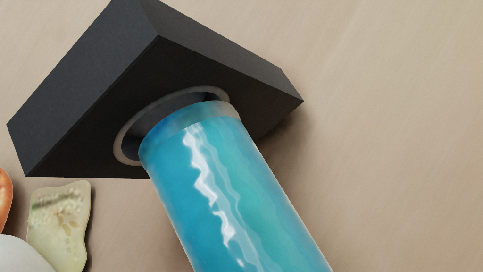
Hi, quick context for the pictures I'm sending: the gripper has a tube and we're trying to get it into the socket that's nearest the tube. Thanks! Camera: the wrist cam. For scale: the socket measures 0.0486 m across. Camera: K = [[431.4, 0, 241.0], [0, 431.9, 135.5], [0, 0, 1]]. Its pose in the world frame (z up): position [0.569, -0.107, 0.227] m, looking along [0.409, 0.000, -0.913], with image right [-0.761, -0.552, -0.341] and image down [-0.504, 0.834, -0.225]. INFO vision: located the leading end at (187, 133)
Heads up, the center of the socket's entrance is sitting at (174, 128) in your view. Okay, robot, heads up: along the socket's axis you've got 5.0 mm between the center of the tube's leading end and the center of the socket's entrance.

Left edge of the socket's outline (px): (124, 155)
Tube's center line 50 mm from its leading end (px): (241, 233)
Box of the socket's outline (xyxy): [121, 91, 222, 161]
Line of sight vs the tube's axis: 62°
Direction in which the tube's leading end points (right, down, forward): [-0.48, -0.78, 0.40]
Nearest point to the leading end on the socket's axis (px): (179, 137)
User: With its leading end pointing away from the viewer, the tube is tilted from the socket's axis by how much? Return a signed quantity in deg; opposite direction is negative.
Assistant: 1
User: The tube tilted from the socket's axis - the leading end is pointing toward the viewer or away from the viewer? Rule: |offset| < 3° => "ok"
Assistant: ok
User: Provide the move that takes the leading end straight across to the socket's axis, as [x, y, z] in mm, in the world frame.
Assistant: [1.5, 3.6, 1.1]
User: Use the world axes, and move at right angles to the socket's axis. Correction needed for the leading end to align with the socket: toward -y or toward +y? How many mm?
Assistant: +y, 4 mm
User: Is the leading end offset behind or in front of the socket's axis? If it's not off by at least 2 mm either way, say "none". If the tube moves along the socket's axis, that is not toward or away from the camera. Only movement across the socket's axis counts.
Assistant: none
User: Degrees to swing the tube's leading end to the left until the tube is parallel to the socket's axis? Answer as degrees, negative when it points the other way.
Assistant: 1
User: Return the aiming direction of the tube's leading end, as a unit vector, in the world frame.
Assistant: [0.92, -0.39, -0.03]
